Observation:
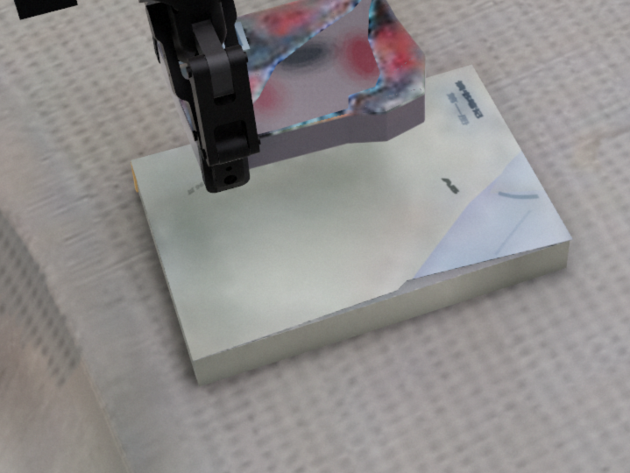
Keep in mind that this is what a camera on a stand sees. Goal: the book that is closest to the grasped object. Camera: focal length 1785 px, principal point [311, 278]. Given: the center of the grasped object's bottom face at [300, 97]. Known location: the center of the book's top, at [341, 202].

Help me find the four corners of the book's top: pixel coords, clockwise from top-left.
[117, 163], [471, 63], [577, 243], [194, 359]
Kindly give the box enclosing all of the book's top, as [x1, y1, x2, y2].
[117, 63, 577, 359]
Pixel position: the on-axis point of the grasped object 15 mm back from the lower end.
[298, 76]
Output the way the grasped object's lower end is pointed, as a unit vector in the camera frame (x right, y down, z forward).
[0.06, 0.63, 0.78]
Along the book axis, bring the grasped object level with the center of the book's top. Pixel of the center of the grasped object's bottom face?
[306, 195]
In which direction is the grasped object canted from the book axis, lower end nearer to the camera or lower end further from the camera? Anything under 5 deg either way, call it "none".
none
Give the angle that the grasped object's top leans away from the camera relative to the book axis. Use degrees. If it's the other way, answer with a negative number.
1
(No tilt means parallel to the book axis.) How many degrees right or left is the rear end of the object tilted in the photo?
2° left.
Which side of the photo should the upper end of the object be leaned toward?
The right.
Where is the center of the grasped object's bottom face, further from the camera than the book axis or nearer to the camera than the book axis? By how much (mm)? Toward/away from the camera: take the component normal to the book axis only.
6 mm further
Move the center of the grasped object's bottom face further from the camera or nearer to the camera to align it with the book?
Nearer
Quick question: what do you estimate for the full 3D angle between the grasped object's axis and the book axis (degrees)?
2
